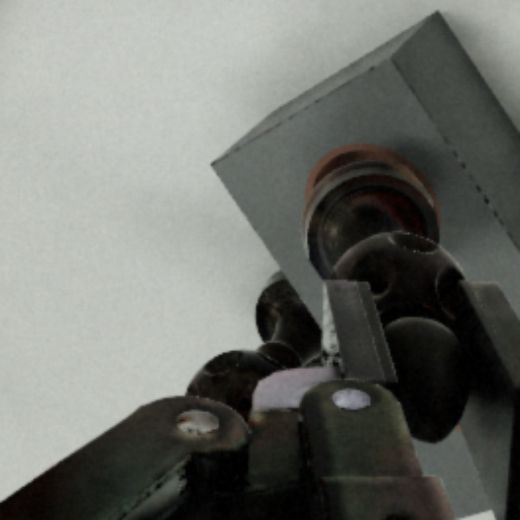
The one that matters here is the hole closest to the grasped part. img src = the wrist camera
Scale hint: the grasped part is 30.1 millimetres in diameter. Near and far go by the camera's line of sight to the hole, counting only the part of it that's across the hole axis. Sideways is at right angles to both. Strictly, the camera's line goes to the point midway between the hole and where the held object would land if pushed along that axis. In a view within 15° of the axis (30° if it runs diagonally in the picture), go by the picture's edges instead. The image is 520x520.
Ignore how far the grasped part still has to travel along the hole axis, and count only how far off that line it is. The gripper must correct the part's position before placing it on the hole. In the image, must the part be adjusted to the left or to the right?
To the left
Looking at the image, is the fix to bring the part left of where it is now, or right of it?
The fix is to bring it left.
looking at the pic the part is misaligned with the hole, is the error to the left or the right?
to the right
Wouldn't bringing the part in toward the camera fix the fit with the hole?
No
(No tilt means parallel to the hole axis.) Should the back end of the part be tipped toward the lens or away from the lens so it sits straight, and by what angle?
Away from the lens, 23°
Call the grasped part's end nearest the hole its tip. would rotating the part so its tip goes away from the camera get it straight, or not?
no
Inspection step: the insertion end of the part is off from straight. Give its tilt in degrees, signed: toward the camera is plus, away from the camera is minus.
-23°
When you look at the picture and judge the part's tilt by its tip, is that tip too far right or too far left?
The tip is too far left.
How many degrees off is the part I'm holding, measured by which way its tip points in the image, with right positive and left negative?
-16°
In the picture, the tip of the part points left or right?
left
